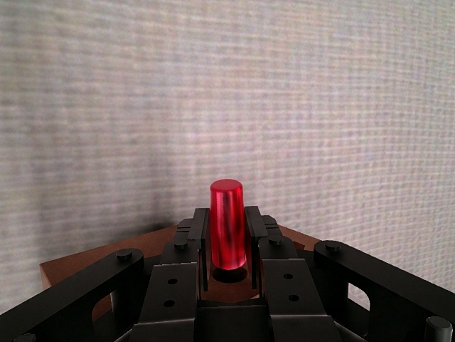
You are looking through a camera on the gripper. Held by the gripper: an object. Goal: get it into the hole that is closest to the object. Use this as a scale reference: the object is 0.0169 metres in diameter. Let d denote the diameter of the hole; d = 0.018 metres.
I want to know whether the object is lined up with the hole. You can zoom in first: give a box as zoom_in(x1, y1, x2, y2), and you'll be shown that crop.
zoom_in(150, 140, 320, 310)
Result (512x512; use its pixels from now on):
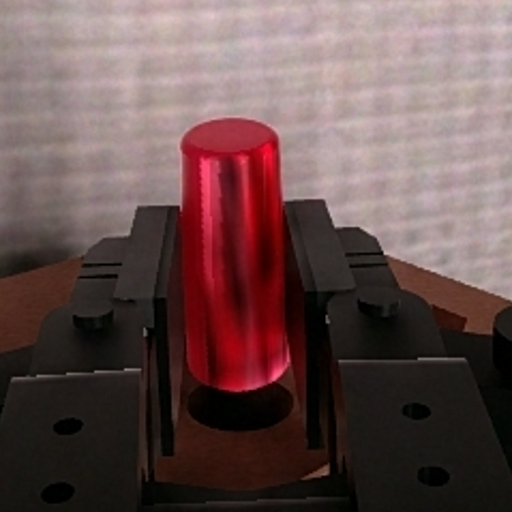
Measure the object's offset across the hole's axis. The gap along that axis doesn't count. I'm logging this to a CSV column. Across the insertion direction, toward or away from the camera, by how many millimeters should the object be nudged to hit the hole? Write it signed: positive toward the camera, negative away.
2.2
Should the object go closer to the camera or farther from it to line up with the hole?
Closer
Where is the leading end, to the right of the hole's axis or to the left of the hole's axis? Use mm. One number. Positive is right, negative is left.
-0.2
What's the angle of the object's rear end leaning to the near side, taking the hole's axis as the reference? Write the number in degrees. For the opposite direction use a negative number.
+10
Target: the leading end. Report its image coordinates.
(238, 358)
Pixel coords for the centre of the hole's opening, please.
(240, 402)
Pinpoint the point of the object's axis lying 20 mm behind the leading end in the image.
(234, 255)
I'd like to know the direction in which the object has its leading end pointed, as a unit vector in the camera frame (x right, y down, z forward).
[0.03, 0.93, 0.37]
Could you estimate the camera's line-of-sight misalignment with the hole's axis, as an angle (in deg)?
61
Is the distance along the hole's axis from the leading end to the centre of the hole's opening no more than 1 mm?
No
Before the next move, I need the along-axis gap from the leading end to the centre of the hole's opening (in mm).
6.8
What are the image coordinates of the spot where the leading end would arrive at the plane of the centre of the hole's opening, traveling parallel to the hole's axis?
(239, 395)
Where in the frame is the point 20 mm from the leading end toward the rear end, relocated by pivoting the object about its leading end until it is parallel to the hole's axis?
(235, 245)
